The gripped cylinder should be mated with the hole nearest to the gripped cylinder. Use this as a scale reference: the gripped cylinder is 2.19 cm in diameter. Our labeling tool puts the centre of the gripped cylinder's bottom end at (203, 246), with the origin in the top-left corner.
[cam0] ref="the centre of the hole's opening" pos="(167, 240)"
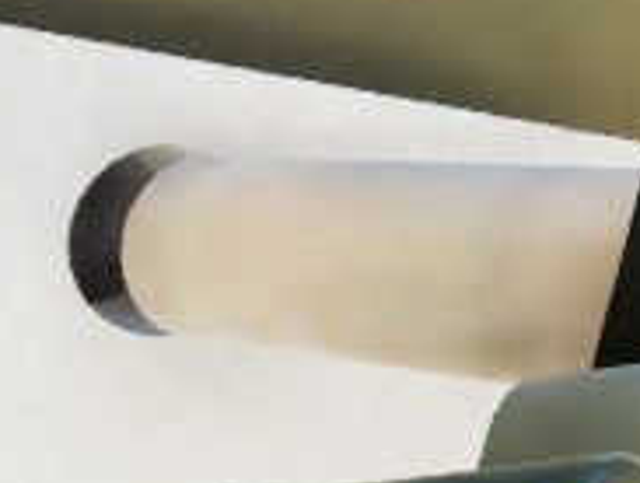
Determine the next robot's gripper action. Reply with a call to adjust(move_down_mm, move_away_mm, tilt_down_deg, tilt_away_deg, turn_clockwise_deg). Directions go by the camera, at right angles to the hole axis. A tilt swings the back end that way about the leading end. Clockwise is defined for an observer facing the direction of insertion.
adjust(0.1, -3.3, 4, -13, 0)
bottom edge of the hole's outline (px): (142, 335)
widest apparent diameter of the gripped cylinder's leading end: 184 px
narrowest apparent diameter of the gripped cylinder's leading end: 156 px
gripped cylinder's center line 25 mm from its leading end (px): (337, 258)
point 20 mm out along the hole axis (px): (231, 253)
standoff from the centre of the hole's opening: 3 mm
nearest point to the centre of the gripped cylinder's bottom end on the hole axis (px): (176, 241)
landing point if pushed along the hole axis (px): (194, 244)
